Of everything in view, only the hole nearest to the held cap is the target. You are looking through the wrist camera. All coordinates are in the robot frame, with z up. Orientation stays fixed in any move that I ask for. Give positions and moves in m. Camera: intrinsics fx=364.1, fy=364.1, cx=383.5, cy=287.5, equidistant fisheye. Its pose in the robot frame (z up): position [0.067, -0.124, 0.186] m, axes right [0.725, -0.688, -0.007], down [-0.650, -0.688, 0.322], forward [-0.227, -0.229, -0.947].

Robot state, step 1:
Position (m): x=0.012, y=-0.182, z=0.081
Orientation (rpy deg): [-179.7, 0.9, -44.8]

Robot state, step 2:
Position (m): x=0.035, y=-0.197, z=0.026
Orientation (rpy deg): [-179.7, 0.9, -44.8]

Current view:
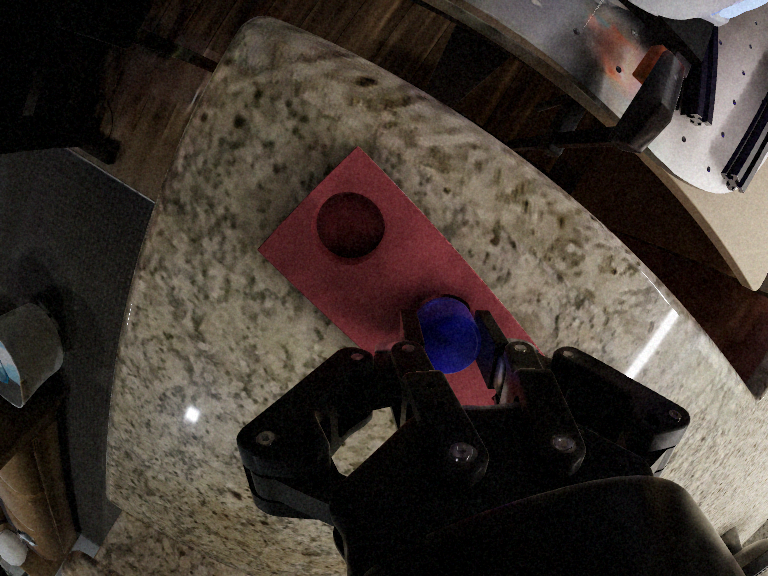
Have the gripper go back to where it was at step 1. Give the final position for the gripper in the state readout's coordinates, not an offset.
x=0.012, y=-0.182, z=0.081
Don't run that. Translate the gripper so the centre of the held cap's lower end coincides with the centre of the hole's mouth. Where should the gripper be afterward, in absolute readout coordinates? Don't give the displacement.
x=0.034, y=-0.199, z=0.023
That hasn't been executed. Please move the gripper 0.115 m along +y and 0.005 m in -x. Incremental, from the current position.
x=-0.005, y=0.115, z=0.000
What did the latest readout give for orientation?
[-179.7, 0.9, -44.8]
